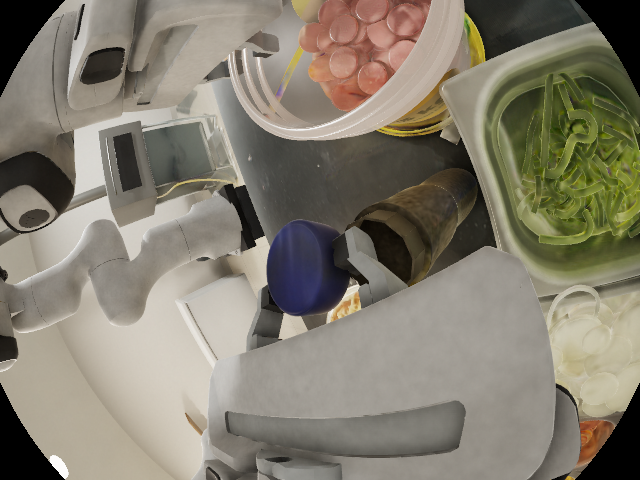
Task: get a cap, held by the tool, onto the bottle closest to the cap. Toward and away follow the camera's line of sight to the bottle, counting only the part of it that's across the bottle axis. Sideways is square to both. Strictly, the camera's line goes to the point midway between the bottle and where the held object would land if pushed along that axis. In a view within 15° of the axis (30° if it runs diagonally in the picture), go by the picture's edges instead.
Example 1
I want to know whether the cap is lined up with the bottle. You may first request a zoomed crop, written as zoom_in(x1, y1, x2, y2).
zoom_in(230, 170, 450, 390)
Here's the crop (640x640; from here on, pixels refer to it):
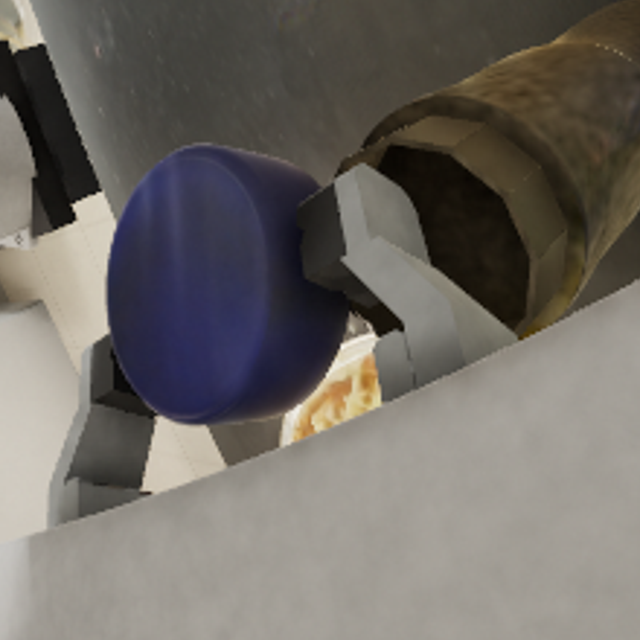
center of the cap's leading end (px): (250, 288)
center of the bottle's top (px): (419, 260)
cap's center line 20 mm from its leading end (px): (176, 283)
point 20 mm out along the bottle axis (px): (362, 305)
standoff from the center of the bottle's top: 15.6 mm
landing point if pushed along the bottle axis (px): (296, 259)
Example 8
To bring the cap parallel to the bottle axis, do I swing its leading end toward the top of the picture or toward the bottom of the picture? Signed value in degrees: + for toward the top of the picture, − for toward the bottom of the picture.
24
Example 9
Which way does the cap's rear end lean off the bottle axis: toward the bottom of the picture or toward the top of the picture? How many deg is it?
up, 24°
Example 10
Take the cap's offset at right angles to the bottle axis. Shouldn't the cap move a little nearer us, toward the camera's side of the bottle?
Yes
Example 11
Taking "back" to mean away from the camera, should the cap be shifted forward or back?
forward
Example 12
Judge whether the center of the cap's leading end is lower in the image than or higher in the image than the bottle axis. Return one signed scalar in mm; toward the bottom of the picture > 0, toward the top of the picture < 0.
-15.3
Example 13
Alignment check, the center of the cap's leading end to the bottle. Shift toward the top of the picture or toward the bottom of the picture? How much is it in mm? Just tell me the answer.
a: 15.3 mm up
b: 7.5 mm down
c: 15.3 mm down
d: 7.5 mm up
c
